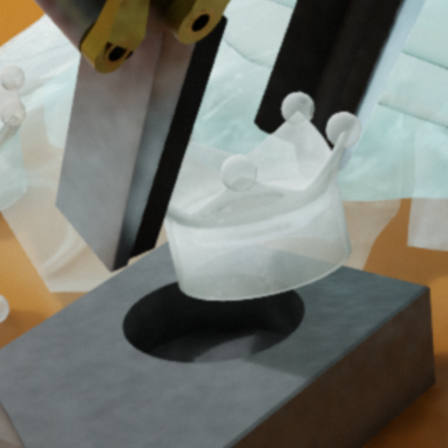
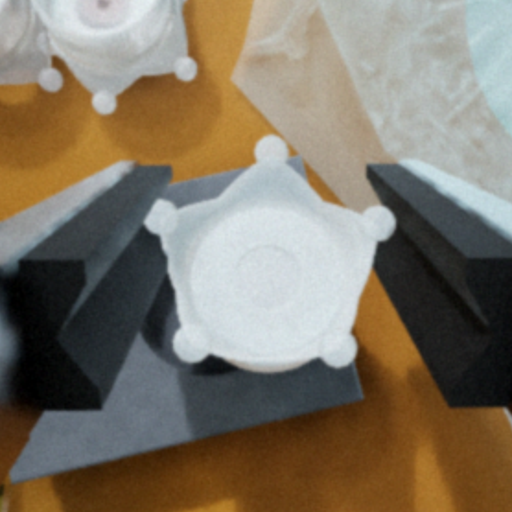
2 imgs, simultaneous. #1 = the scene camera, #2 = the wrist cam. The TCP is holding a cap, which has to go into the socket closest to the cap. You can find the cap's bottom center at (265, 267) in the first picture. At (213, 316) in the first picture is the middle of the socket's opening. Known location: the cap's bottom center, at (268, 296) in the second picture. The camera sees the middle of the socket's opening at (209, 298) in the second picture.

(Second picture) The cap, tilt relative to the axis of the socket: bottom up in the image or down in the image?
down
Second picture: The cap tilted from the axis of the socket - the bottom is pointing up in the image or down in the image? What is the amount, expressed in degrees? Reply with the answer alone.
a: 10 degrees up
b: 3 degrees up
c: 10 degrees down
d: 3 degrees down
c
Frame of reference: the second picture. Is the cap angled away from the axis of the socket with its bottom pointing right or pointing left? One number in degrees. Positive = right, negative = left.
0
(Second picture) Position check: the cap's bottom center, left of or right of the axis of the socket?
right
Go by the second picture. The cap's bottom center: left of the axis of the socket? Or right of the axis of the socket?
right
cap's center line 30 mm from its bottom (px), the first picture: (236, 136)
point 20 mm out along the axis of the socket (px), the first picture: (203, 232)
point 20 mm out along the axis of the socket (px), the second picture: (200, 287)
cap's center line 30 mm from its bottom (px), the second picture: (268, 250)
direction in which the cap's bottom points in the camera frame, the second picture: [0.00, 0.35, 0.94]
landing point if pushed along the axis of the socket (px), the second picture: (268, 298)
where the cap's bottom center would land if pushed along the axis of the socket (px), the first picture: (267, 290)
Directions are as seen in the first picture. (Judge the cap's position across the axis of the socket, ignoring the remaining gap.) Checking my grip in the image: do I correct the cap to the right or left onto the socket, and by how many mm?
Left, 12.4 mm
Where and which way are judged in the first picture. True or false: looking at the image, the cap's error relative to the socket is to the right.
True
